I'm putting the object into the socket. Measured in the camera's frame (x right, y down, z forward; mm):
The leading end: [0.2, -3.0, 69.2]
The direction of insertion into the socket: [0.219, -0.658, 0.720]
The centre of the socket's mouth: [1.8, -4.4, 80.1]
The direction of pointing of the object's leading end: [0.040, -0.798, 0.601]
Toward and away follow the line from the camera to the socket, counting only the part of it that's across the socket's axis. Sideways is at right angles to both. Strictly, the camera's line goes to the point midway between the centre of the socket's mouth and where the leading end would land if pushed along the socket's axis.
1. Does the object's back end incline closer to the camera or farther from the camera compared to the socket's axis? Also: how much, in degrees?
farther, 8.1°

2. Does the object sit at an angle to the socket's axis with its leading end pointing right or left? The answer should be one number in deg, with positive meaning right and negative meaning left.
-12.4

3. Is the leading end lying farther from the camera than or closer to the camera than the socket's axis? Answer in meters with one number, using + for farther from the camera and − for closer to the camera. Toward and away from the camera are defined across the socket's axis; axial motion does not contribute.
-0.006
